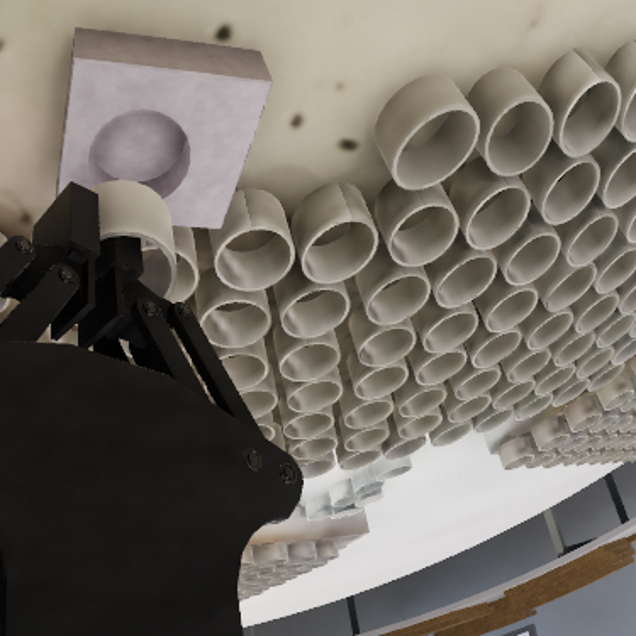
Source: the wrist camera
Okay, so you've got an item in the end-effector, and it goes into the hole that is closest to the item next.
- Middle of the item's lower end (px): [118, 228]
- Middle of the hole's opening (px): [139, 161]
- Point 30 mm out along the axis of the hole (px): [145, 239]
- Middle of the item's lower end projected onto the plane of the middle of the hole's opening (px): [116, 176]
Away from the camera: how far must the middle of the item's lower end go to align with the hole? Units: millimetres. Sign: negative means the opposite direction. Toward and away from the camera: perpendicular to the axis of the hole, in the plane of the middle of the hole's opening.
-5.5
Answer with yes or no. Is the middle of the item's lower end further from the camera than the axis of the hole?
Yes
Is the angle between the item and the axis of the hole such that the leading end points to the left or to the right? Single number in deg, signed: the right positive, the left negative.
0
